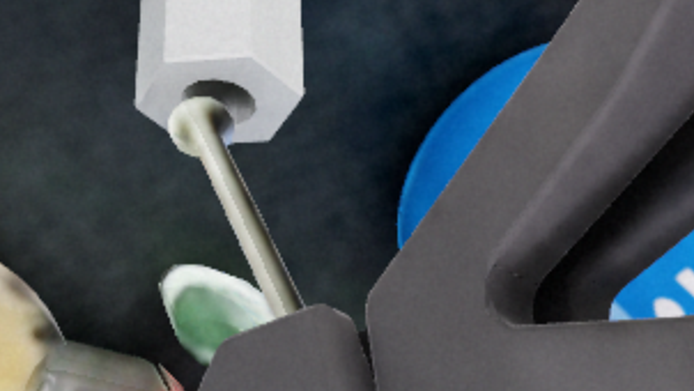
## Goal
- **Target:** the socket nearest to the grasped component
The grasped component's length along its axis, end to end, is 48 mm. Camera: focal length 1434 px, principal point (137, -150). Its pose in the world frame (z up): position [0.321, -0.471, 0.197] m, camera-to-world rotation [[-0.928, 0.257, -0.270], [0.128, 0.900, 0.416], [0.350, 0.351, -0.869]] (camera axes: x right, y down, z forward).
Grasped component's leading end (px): (199, 122)
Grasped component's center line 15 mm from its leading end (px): (237, 212)
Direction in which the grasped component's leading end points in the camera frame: [-0.23, -0.45, 0.86]
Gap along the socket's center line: 2.4 mm
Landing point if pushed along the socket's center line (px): (200, 104)
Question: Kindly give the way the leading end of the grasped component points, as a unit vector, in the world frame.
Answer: [-0.14, -0.08, -0.99]
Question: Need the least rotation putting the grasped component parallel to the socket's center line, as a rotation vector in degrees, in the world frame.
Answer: [-16, 17, 1]
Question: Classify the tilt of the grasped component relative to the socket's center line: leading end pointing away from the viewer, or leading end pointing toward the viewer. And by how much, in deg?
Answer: 18° away
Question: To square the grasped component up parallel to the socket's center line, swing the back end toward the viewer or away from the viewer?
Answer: Away
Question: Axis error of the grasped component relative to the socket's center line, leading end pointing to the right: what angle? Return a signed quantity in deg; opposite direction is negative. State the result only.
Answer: -16
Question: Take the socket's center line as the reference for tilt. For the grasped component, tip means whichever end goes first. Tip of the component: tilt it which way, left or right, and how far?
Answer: 16° to the right
